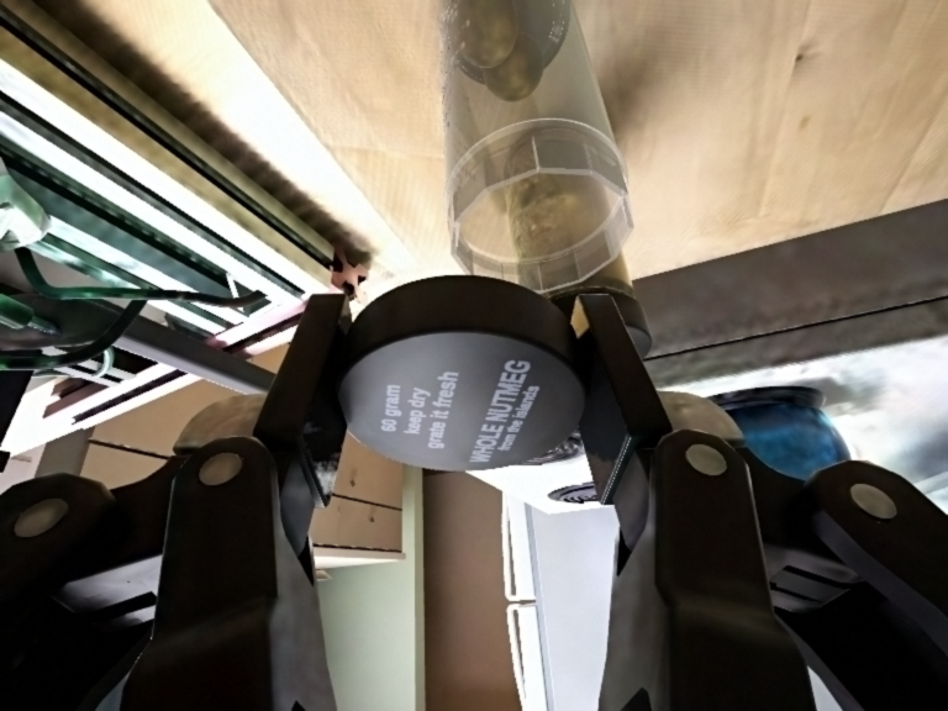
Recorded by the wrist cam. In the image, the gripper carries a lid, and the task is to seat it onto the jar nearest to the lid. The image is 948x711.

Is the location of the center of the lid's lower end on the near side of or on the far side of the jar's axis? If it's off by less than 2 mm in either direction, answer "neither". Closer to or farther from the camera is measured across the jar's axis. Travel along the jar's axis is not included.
neither
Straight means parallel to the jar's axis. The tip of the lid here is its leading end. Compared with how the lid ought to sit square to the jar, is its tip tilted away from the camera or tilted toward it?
Away from the camera
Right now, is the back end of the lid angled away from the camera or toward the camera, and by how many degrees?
Toward the camera, 13 degrees
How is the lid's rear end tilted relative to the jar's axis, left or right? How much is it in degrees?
Left, 1°
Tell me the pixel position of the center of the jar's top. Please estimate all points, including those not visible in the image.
(541, 241)
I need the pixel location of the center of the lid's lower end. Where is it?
(463, 364)
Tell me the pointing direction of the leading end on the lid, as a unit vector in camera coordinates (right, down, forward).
[-0.01, -0.76, 0.65]
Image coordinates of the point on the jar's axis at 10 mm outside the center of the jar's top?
(546, 274)
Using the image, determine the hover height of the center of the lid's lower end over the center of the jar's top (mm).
31 mm
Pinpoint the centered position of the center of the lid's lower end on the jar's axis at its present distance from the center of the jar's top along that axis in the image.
(560, 351)
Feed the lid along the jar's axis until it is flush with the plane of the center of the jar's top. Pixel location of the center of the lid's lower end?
(456, 254)
